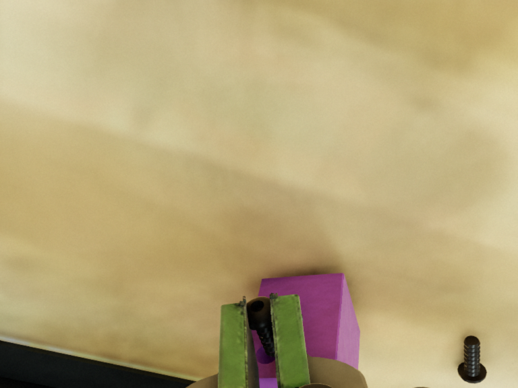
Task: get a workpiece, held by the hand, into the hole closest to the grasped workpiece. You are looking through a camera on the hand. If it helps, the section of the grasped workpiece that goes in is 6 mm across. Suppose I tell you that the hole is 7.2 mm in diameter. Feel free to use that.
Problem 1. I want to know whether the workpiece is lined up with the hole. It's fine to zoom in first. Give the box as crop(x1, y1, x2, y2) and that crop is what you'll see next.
crop(210, 248, 350, 388)
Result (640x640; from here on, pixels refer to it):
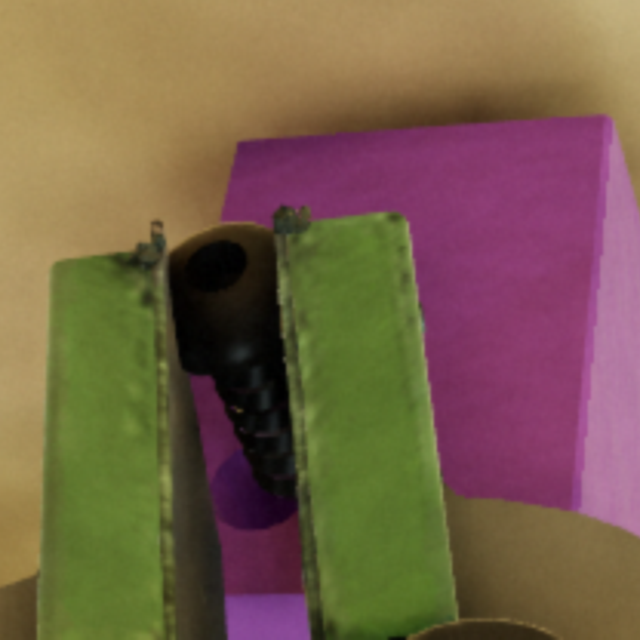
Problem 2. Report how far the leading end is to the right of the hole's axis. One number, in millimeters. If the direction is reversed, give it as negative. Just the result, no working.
2.8
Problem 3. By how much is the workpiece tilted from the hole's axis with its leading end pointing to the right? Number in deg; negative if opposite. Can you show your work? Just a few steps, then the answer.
Leading end at (300, 467)
10 mm back along its center line: (258, 367)
If it were straight, that would be at (257, 365)
The difference has a component of 0.1 px to the right
At about 16.42 px/mm, that's 0.1 / 16.42 = 0.0 mm
Its rear end leans asin(0.0 / 10) = 0° that way
So: 0
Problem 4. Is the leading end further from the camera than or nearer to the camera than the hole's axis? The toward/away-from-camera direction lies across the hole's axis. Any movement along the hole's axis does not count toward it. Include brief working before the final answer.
Leading end at (300, 467), hole at (260, 485)
Gap along the axis ≈ 6.0 mm
Pushed straight in, it lands at (324, 524)
Its miss has a component of 62.8 px nearer to the camera
Scale that way ≈ 12.14 px/mm
Offset = 62.8 / 12.14 = 5.2 mm
So: nearer
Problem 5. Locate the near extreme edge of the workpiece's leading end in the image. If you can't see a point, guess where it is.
(315, 502)
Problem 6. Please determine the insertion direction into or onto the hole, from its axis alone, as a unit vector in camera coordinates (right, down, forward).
[0.28, 0.78, 0.57]
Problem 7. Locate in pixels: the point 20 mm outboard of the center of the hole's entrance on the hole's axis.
(173, 285)
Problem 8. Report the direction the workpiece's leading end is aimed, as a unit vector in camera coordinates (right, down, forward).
[0.27, 0.77, 0.58]
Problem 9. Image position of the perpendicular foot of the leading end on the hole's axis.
(235, 428)
